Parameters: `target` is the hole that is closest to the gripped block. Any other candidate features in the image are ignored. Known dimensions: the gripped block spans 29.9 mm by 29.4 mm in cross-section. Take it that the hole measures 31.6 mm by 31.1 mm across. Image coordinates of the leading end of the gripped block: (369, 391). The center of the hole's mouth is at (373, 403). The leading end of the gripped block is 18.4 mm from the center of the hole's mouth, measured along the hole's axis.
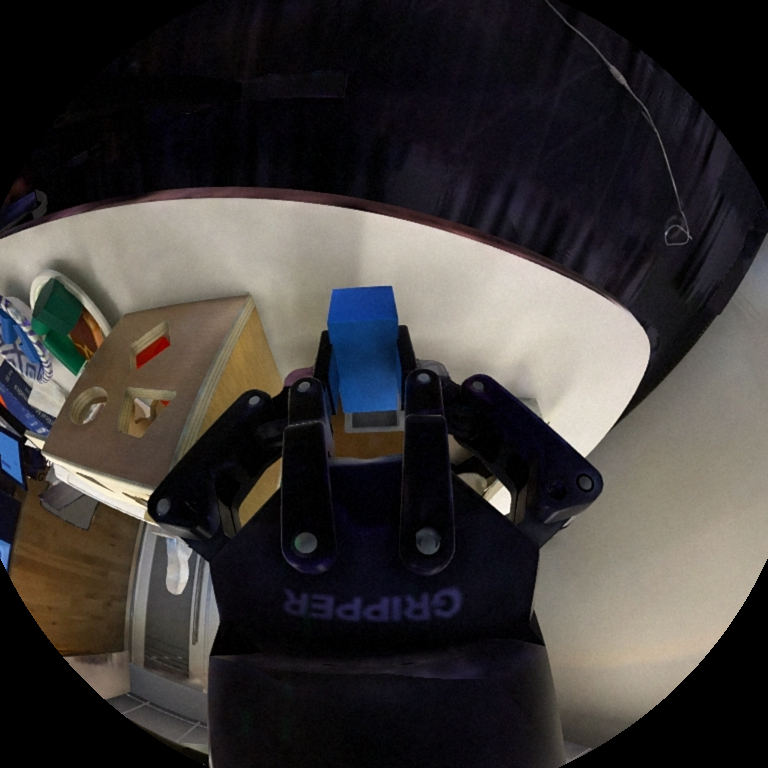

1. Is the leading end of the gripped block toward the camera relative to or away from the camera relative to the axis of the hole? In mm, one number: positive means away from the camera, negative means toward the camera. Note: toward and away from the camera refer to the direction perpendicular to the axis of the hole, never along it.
-0.4
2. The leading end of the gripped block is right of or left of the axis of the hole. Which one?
left
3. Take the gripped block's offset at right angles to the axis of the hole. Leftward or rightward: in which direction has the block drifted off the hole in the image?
Leftward
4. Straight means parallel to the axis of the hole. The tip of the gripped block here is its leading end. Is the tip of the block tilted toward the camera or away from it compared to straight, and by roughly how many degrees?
Toward the camera, 16°
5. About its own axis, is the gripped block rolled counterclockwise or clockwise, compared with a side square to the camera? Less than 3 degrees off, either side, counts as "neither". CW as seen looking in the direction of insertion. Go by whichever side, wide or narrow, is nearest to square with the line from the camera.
neither
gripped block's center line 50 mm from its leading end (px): (363, 319)
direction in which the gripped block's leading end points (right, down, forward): [0.02, 0.69, 0.73]
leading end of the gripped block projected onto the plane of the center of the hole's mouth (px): (370, 404)
